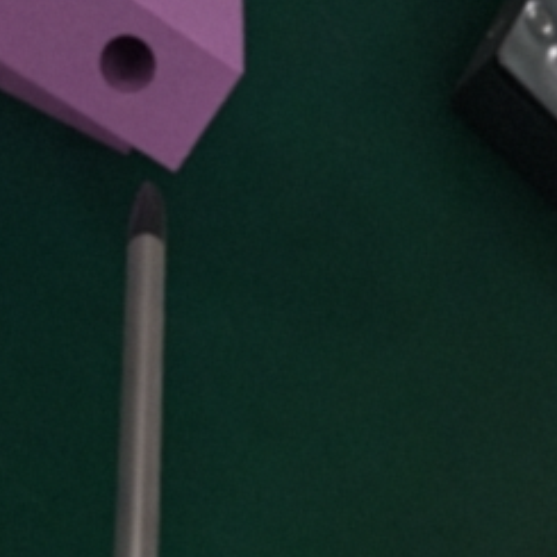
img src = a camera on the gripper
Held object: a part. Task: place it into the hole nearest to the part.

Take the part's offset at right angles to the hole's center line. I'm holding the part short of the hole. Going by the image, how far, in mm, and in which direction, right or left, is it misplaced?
3.8 mm, right
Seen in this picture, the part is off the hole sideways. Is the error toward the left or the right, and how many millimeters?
Toward the right, 3.8 mm
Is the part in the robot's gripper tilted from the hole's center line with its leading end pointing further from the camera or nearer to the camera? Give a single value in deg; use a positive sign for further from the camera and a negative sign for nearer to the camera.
-1
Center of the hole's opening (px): (127, 64)
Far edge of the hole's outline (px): (126, 93)
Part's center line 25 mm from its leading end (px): (142, 305)
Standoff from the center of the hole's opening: 28.6 mm
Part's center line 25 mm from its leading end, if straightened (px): (143, 303)
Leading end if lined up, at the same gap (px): (120, 181)
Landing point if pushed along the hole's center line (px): (153, 67)
